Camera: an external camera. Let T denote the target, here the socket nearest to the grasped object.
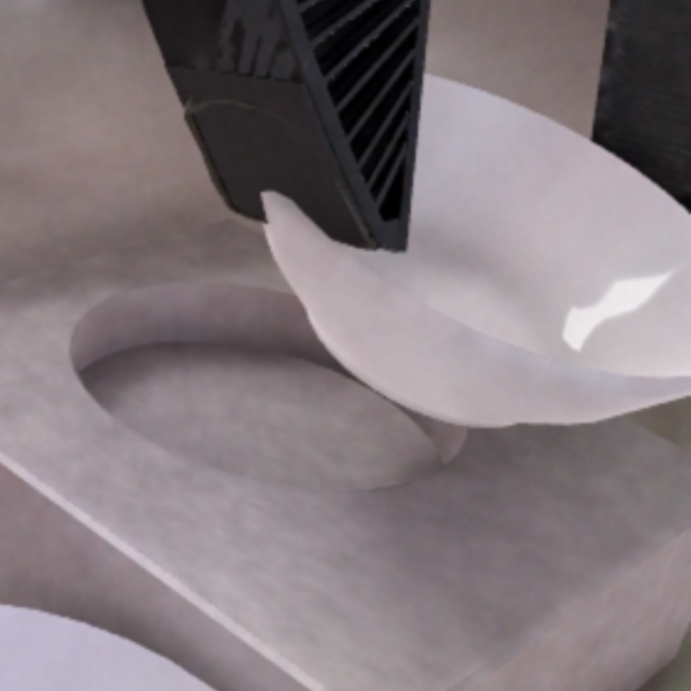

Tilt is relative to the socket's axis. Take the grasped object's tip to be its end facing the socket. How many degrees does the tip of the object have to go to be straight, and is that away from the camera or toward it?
5.9°, toward the camera
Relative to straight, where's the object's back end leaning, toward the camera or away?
It's leaning toward the camera.
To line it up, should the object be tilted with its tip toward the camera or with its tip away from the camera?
Tilt it 5.9° with its tip toward the camera.
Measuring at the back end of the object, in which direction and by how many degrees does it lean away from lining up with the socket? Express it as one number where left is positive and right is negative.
-10.7°
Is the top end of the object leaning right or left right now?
Right
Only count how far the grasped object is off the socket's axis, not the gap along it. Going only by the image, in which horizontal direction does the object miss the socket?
Rightward
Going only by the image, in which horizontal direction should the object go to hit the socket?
Leftward
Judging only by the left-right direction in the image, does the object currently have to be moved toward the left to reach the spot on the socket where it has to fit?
Yes
